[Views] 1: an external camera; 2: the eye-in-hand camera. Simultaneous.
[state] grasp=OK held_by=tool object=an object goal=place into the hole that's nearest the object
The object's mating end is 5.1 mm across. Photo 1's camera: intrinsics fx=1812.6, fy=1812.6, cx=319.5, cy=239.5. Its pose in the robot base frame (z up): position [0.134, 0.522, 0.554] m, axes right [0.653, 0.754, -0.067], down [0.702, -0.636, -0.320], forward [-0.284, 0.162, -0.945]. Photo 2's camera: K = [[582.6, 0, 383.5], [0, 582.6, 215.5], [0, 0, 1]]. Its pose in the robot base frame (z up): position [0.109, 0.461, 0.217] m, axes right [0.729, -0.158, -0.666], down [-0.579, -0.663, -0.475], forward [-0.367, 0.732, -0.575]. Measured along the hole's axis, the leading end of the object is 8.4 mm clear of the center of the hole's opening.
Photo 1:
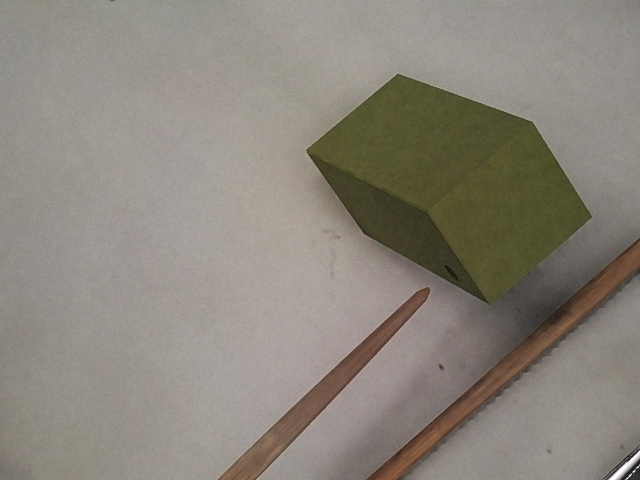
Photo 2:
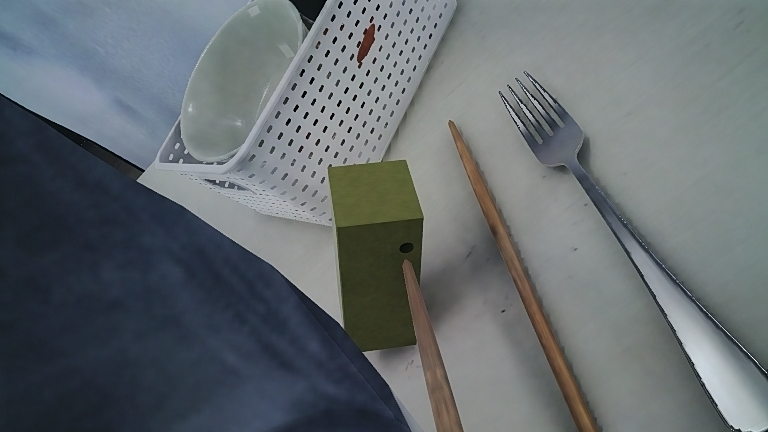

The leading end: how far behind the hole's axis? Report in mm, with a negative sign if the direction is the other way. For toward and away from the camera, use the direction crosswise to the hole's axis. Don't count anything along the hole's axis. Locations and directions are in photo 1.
-2.2

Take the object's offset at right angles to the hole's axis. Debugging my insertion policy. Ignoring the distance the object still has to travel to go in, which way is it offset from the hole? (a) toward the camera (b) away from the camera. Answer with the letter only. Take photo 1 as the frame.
a

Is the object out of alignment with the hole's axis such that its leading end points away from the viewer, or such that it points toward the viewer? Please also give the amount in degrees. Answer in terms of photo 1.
Away, 12°

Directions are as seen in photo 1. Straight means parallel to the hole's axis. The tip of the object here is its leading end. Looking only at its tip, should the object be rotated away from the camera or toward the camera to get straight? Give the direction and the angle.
Toward the camera, 12°

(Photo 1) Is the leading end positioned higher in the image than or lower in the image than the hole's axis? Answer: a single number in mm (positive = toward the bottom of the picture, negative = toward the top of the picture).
-1.0

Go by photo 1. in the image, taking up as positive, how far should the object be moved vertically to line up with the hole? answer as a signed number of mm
-1.0 mm

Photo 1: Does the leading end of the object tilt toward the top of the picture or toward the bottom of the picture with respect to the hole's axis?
Up

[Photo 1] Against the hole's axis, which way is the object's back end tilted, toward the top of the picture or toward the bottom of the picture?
Down
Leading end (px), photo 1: (428, 288)
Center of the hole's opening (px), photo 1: (452, 273)
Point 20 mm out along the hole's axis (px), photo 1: (398, 319)
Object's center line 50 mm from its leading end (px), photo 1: (307, 409)
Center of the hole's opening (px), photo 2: (406, 247)
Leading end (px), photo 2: (405, 260)
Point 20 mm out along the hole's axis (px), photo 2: (416, 284)
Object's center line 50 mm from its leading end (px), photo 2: (428, 347)
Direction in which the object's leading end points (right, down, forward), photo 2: [-0.11, -0.50, 0.86]
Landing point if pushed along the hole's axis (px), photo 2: (402, 245)
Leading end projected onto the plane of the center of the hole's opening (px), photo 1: (451, 269)

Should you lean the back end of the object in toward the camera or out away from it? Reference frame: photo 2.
away

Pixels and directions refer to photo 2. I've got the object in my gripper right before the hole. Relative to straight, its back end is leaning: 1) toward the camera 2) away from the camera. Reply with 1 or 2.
1

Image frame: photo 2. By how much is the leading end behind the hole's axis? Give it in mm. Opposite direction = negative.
-1.8
